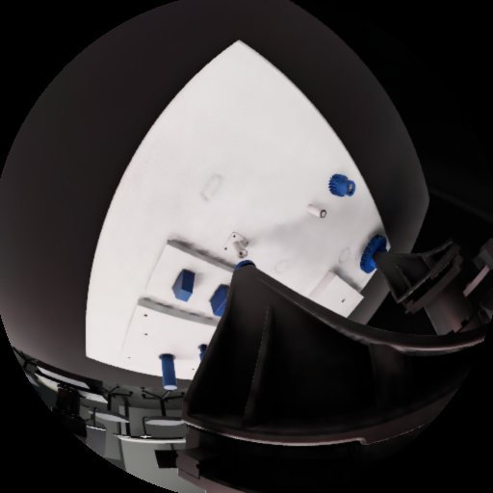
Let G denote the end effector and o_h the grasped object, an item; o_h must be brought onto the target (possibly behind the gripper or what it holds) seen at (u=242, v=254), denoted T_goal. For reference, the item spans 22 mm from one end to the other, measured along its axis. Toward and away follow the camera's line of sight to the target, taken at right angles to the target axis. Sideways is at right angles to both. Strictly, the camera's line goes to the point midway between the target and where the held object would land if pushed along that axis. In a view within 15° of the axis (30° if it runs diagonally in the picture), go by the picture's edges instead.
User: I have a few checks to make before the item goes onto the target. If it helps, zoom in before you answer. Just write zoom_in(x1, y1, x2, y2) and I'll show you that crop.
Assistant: zoom_in(190, 210, 290, 310)
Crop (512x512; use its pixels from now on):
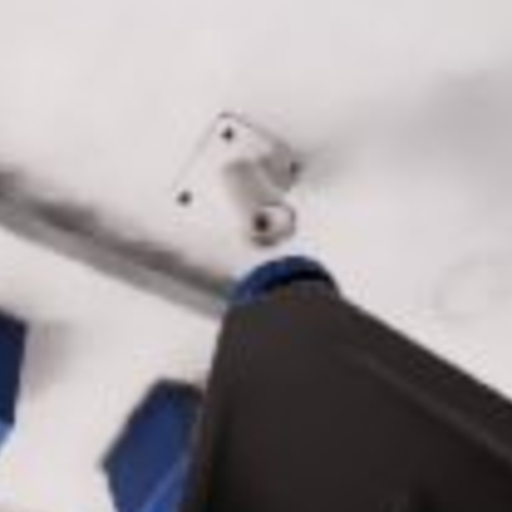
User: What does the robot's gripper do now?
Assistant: Tilt the item's rear end 4 degrees to the near side, pivoting on its leading end. Shift the item 4.3 mm right and 4.9 mm to the far side. Then slide it straight on.
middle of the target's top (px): (270,228)
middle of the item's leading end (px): (279,301)
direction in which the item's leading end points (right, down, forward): [-0.36, -0.49, 0.79]
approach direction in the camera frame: [-0.35, -0.44, 0.83]
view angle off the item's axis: 43 degrees
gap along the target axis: 20.9 mm
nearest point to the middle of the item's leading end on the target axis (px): (325,307)
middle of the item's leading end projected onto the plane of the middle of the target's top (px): (229,221)
